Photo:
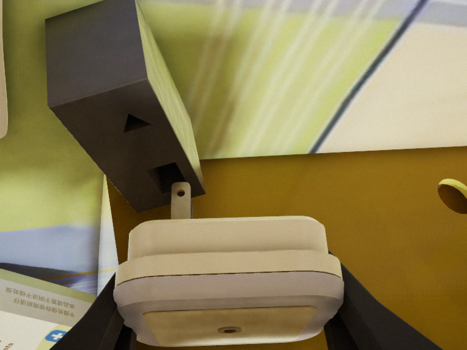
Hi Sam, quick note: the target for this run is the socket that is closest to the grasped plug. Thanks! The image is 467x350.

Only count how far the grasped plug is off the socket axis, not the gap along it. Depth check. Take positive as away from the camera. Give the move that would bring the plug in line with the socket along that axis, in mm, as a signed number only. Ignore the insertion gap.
-3

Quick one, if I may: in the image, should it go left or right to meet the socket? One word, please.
left

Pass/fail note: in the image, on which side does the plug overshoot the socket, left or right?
Right

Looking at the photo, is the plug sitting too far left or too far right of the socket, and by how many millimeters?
Too far right, 4 mm

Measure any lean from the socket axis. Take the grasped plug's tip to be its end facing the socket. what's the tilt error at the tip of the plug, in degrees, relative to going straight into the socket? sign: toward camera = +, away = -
+2°

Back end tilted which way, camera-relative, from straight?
Away from the camera.

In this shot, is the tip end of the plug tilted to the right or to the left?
It's tilted to the right.

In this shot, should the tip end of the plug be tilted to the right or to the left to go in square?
It should be tilted to the left.

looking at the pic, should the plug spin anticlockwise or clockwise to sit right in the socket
anticlockwise

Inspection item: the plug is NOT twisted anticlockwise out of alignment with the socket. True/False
True
